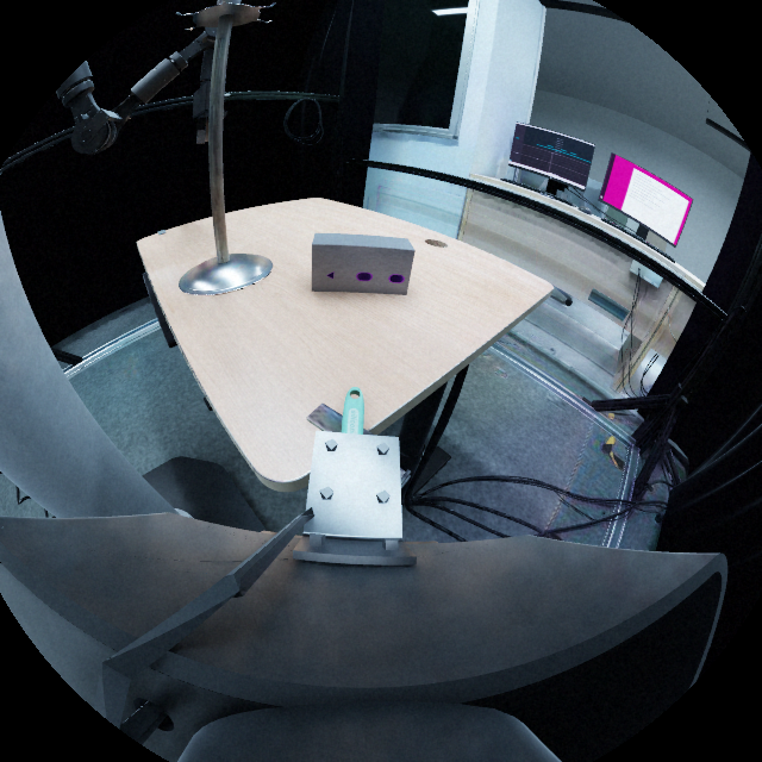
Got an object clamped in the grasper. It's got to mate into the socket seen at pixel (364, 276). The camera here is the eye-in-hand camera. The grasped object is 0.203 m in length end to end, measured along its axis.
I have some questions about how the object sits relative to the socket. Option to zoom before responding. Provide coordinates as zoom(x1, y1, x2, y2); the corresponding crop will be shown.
zoom(230, 240, 470, 480)
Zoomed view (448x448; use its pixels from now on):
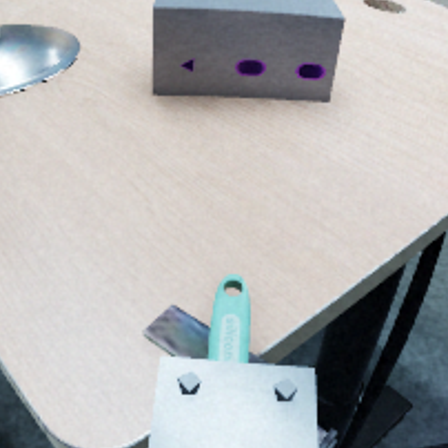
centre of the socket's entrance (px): (250, 67)
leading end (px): (234, 275)
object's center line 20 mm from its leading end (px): (231, 318)
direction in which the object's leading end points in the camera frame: [0.01, -0.79, 0.61]
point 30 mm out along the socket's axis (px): (254, 87)

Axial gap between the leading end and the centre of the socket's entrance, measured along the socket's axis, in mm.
Hard to tell from this far: roughly 158 to 196 mm. A closer look would help.
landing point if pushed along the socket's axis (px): (220, 74)
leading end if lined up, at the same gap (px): (283, 265)

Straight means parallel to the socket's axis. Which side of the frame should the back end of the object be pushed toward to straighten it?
Right

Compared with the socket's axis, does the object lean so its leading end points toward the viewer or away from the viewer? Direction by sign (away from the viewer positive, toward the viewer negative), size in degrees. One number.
-8

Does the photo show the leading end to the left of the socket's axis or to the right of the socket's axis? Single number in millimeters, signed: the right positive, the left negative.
-19.9

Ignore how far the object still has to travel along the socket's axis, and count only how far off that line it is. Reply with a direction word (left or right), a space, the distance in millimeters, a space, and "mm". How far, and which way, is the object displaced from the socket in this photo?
left 19.9 mm
